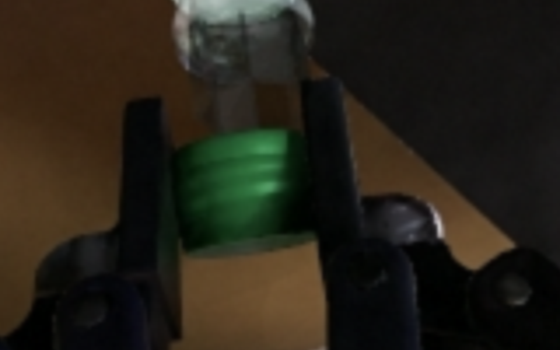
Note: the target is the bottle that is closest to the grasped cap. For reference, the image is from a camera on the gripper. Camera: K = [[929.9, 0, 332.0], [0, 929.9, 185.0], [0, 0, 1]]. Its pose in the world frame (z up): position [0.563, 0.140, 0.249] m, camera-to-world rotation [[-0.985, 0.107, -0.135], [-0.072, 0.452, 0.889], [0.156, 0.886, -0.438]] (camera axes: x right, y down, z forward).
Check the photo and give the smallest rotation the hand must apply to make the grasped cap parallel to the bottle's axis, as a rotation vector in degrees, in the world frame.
[17, 1, 0]
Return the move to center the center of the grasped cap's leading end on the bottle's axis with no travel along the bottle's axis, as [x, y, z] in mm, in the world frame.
[-3.0, -0.2, 0.0]
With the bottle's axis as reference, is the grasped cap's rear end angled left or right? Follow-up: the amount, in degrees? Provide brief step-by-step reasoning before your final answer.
Leading end at (242, 146)
10 mm back along its center line: (250, 203)
If it were straight, that would be at (249, 198)
The difference has a component of 0.0 px right
At about 5.96 px/mm, that's 0.0 / 5.96 = 0.0 mm
Its rear end leans asin(0.0 / 10) = 0° that way
Answer: 0 deg
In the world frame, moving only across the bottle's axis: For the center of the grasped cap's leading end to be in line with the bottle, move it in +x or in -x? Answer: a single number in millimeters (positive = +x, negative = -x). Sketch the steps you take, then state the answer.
Move right ≈ 3.0 mm, along [-1.00, -0.06, 0.00]
Move away from the camera ≈ -0.1 mm, along [-0.06, 1.00, 0.00]
x: 3.0 × -1.0 + -0.1 × -0.06 = -3.0 mm
Answer: -3.0
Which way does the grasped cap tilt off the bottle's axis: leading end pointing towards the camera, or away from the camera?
Towards
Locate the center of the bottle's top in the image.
(254, 109)
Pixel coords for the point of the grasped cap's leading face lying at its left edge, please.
(167, 156)
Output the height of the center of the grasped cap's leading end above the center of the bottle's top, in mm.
6.9
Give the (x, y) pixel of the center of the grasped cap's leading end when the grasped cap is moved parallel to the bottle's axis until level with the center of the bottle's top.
(237, 112)
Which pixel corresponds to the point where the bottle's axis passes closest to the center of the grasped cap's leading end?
(259, 144)
